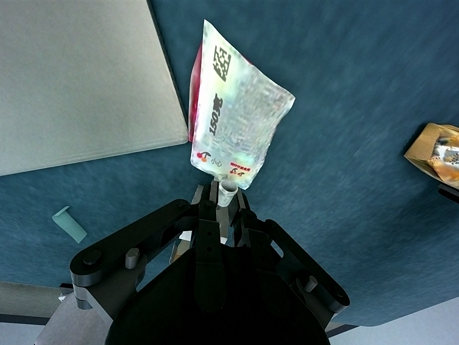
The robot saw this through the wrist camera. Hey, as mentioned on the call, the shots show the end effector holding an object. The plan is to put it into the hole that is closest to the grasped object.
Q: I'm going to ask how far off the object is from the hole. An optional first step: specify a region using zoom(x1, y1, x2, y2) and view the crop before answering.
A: zoom(150, 180, 250, 280)
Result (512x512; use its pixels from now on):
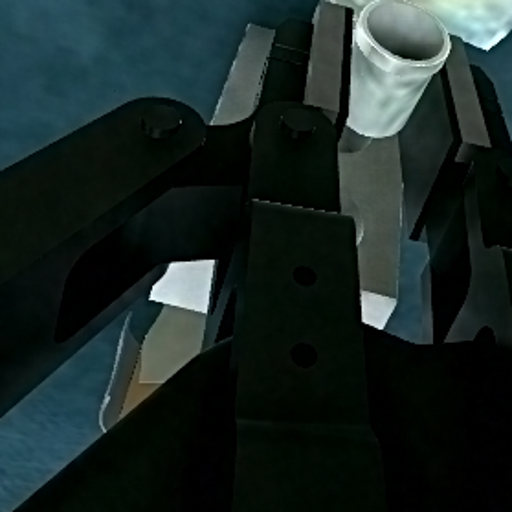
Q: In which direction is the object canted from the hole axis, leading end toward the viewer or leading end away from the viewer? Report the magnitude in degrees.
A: away, 5°
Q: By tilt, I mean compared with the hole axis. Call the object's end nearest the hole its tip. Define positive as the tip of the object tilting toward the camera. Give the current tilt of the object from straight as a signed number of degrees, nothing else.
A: -5
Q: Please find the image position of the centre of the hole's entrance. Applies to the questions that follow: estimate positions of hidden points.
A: [321, 218]
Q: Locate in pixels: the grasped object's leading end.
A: [369, 111]
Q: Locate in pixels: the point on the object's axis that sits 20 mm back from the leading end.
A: [402, 37]
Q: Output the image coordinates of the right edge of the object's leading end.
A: [403, 126]
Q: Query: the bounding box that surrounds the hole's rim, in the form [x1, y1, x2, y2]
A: [278, 183, 363, 257]
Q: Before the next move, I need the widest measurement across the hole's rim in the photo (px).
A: 88 px
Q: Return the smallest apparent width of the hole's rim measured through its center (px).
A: 70 px
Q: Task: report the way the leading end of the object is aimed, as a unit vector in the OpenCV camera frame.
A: [-0.33, 0.77, 0.55]
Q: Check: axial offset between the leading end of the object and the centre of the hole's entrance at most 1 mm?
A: no
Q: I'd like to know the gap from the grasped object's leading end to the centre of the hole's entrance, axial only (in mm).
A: 32 mm
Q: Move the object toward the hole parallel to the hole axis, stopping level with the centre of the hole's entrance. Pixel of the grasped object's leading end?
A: [322, 218]
